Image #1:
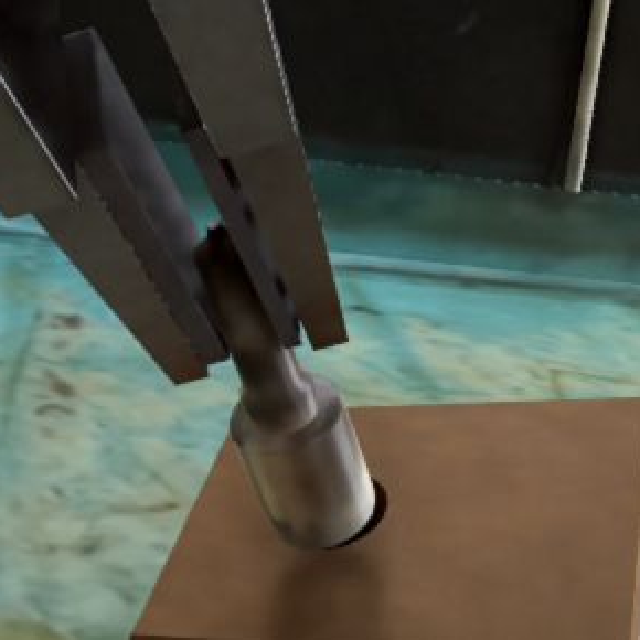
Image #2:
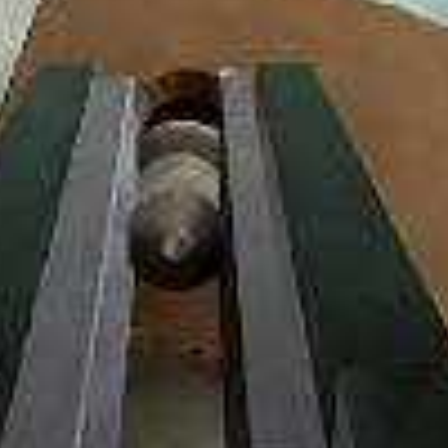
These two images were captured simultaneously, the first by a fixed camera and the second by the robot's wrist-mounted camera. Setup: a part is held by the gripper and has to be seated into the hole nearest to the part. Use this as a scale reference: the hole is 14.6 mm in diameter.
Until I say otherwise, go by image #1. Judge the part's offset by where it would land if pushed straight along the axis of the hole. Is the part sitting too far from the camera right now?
No

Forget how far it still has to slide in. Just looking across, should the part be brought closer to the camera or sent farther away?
farther away

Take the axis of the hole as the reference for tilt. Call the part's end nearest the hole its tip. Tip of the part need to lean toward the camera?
Yes
